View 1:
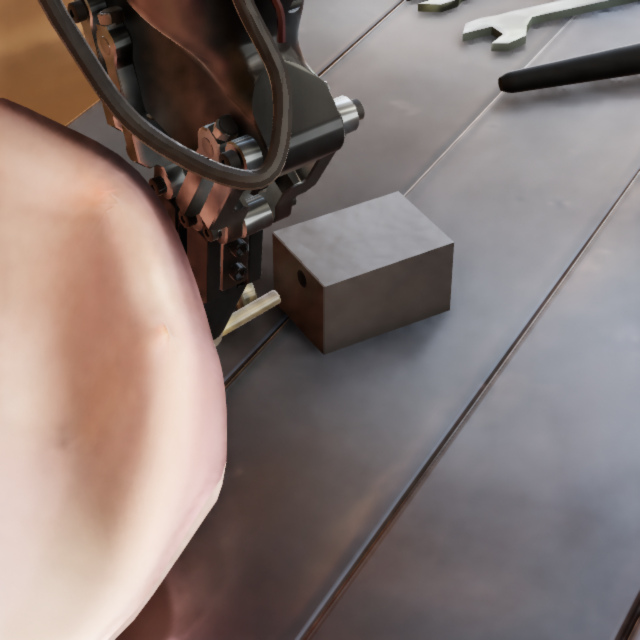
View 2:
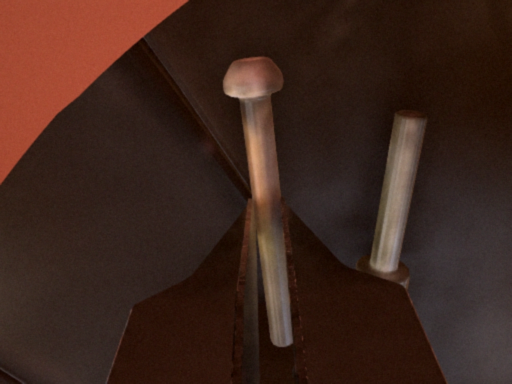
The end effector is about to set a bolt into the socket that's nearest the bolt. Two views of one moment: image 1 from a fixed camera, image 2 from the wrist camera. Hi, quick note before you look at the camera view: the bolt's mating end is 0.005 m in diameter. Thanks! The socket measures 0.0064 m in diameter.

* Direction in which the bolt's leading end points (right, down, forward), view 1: [0.80, -0.47, 0.38]
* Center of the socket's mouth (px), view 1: (301, 278)
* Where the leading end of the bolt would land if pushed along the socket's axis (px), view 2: (280, 382)

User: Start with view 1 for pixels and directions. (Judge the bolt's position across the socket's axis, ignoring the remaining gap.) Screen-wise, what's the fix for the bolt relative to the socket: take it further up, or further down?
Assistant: Take it further up on the screen.

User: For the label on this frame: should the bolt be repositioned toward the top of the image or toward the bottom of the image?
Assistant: Top
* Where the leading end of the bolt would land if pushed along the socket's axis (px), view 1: (310, 284)
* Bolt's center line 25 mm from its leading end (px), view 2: (270, 227)
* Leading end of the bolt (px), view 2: (283, 339)
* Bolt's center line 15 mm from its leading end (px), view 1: (240, 317)
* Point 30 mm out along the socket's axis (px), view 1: (222, 305)
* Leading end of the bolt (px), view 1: (276, 296)
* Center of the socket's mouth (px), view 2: (306, 373)
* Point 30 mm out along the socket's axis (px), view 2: (318, 263)

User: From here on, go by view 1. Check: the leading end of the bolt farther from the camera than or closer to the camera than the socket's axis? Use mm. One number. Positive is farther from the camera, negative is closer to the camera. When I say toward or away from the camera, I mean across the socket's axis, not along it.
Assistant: -6

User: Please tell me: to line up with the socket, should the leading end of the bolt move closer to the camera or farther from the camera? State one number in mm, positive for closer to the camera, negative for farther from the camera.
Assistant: -6

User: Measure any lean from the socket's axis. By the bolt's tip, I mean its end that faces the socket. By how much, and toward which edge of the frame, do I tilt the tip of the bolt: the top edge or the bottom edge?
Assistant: 11° toward the bottom edge

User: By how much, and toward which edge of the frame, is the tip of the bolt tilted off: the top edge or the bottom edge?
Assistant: 11° toward the top edge
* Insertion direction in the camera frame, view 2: [-0.02, 0.87, 0.48]
